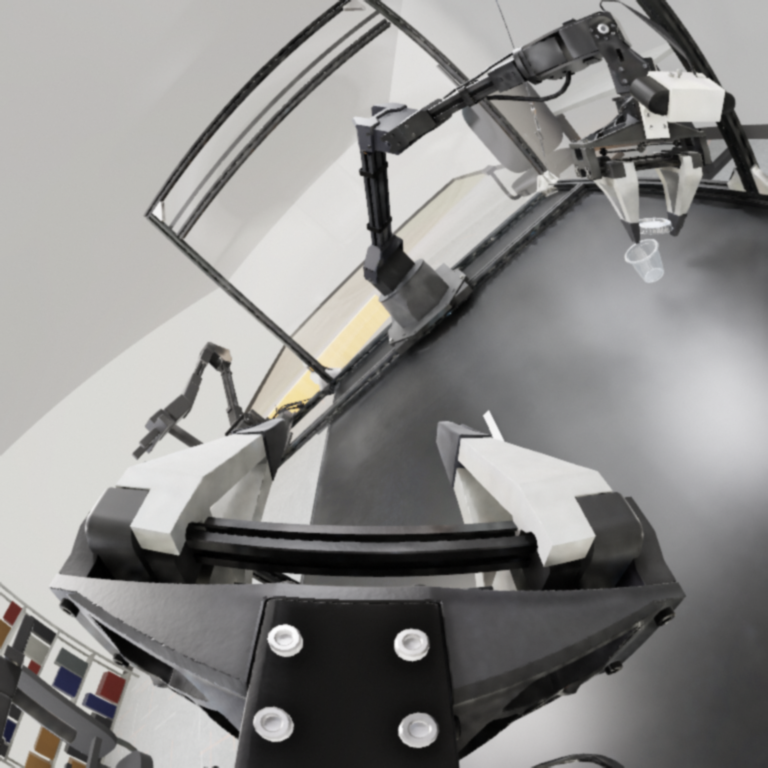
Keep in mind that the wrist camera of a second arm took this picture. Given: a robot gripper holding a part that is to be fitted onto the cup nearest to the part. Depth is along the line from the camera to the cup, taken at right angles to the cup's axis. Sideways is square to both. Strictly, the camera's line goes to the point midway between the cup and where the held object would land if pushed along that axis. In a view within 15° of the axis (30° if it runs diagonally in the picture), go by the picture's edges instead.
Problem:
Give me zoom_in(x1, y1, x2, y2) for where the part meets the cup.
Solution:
zoom_in(590, 170, 710, 290)
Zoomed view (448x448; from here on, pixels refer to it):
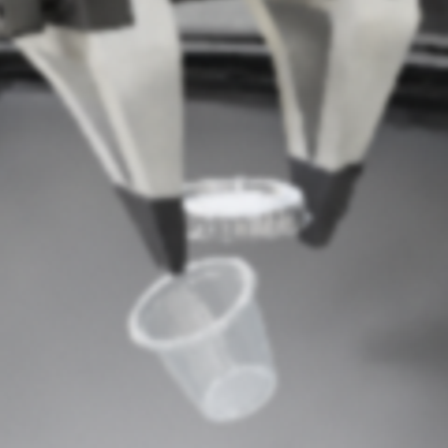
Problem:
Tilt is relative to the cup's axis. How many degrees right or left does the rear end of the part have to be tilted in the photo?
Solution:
23° left.
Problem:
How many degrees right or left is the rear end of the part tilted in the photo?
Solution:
23° right.
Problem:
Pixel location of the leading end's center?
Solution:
(234, 219)
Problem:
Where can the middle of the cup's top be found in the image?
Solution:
(190, 299)
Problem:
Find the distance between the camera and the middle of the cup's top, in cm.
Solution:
45.3 cm
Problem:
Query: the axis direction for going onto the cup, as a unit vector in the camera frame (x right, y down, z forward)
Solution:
[0.70, 0.63, 0.33]
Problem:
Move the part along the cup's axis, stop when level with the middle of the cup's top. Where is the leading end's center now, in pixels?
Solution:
(251, 252)
